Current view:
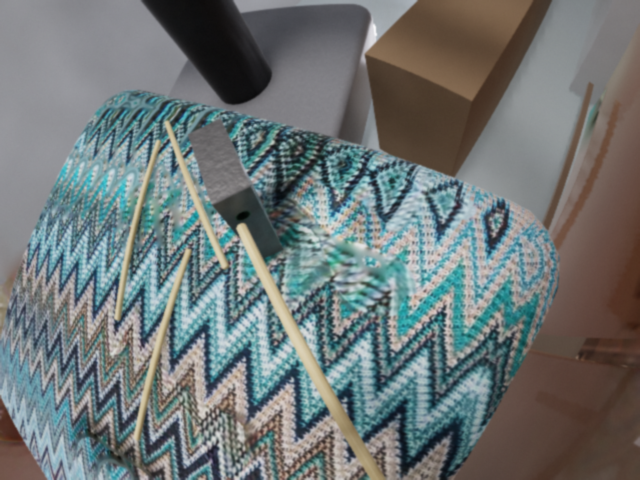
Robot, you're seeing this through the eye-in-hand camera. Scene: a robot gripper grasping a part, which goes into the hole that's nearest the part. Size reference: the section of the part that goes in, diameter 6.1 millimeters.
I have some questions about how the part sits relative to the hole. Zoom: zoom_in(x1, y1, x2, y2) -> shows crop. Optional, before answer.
zoom_in(200, 190, 300, 290)
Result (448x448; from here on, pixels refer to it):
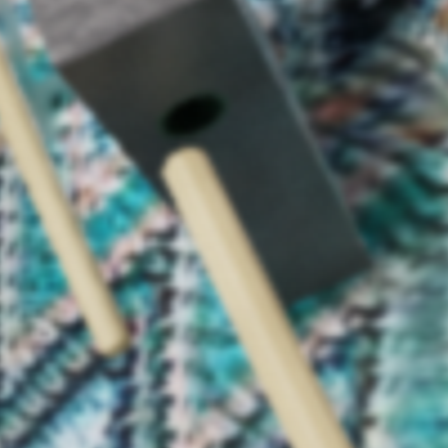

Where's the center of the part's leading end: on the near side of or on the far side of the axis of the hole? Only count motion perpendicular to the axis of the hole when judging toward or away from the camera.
Near side

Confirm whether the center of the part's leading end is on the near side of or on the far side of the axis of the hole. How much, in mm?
2.2 mm to the near side

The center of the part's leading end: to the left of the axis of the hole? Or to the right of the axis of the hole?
Left

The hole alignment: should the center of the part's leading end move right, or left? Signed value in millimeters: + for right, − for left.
3.4

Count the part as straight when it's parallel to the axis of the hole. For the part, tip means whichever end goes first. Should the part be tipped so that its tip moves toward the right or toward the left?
Its tip should move toward the right.

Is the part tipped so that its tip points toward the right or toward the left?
Its tip points toward the left.

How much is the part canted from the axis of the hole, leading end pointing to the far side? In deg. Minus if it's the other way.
-2

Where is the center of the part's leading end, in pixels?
(181, 157)

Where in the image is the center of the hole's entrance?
(193, 115)

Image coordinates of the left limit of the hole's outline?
(162, 128)

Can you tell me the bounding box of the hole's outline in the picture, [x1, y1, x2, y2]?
[162, 95, 224, 135]

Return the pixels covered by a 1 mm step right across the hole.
7.8

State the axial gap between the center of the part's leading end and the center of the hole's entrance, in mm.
6.1

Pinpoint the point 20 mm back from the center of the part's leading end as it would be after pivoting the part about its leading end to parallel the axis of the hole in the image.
(239, 295)

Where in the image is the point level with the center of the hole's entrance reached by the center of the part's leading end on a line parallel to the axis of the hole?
(165, 118)

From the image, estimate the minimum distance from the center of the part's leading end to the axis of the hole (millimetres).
4.0
